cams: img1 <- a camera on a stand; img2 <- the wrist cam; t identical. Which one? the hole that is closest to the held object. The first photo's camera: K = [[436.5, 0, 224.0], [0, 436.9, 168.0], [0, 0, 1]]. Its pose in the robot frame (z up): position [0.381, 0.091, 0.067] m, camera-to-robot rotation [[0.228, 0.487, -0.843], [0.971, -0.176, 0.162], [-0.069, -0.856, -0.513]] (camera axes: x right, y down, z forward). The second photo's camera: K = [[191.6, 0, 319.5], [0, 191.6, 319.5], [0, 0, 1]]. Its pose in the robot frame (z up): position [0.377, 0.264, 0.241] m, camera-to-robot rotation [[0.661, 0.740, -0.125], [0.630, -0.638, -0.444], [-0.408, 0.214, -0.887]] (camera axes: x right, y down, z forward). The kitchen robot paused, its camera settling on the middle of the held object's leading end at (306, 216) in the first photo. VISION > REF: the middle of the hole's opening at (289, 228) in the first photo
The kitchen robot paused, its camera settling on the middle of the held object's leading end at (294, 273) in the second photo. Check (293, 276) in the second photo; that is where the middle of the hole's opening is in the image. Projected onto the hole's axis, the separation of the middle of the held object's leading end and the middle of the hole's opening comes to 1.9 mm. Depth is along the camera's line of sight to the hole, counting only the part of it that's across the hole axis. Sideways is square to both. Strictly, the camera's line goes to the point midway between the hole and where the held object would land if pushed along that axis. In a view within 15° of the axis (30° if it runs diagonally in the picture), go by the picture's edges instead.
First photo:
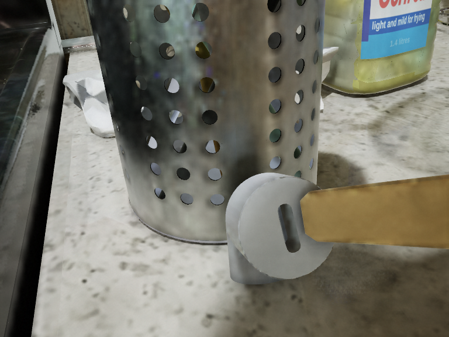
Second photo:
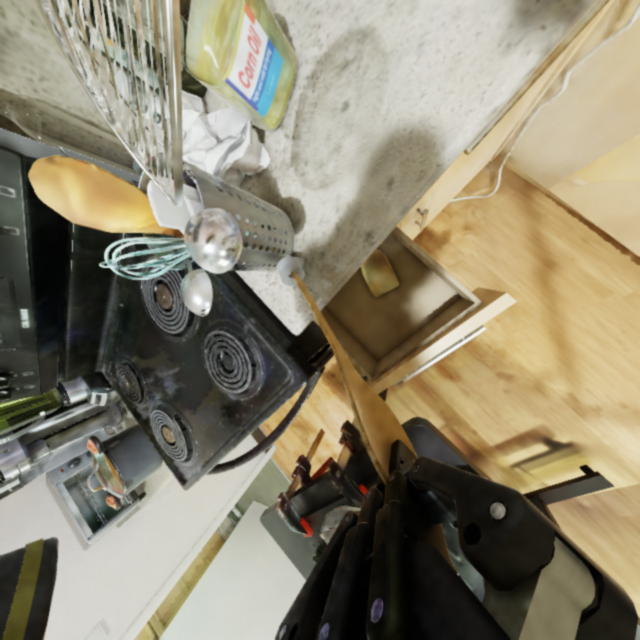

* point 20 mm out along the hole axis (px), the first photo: (307, 238)
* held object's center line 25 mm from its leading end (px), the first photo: (337, 214)
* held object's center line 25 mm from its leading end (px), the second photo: (298, 281)
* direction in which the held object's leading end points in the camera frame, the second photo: [-0.35, -0.66, 0.67]
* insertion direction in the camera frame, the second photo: [-0.40, -0.76, 0.52]
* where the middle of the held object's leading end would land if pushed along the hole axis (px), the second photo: (294, 273)
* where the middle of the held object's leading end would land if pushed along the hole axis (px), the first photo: (304, 215)
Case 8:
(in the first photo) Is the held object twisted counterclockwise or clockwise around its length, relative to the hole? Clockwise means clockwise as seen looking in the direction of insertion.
clockwise
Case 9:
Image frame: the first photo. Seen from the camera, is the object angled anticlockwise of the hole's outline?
No
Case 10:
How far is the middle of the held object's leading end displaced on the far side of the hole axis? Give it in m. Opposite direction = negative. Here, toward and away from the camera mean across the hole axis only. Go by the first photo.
0.0035
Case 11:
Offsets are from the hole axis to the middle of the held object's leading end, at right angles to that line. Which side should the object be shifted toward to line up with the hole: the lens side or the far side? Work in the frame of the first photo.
the lens side
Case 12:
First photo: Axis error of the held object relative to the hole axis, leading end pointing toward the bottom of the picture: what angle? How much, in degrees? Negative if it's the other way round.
11
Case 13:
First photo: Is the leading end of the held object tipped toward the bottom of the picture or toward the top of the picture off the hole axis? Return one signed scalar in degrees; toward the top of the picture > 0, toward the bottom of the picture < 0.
-11
